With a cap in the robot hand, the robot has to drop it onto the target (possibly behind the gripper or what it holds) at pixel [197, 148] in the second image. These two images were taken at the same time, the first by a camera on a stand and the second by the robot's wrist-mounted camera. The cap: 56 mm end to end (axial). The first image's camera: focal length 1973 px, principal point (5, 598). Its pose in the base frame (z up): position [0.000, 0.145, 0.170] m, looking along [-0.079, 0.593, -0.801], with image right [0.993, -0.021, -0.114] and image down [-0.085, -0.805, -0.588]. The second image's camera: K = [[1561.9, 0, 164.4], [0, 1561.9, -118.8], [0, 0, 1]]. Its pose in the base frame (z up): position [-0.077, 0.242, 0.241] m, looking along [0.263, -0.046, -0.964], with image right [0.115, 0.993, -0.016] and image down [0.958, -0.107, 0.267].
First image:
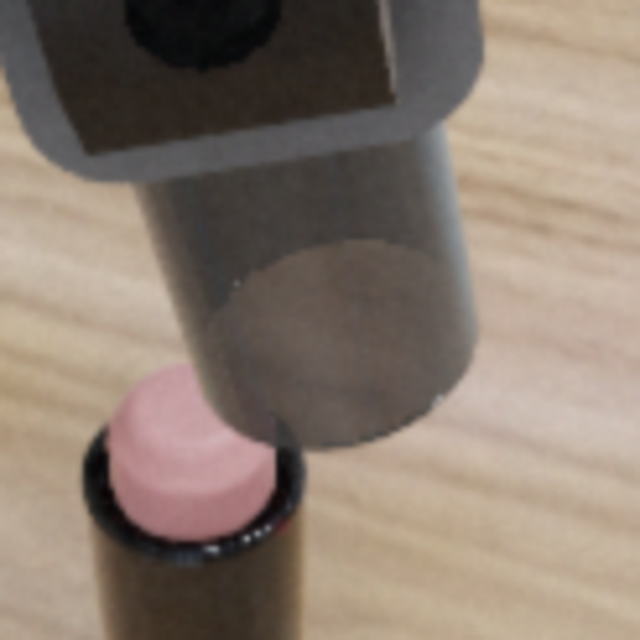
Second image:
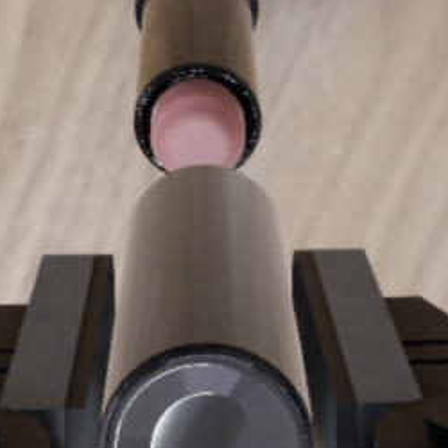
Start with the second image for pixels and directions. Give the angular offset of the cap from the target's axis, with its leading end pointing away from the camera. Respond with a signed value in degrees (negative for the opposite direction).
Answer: 11
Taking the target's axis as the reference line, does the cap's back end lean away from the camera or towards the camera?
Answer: Towards
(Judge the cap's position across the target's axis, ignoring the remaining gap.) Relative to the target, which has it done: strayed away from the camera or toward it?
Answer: away
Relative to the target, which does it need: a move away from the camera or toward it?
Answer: toward
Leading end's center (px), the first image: (334, 341)
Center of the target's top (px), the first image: (189, 404)
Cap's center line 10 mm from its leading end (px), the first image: (307, 231)
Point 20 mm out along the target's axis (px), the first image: (175, 181)
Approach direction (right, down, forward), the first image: [0.11, 0.59, 0.80]
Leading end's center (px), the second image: (205, 241)
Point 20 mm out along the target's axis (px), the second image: (198, 228)
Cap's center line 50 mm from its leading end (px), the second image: (206, 421)
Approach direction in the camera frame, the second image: [0.02, -0.27, 0.96]
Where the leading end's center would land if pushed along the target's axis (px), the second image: (204, 221)
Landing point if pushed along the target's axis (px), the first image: (333, 393)
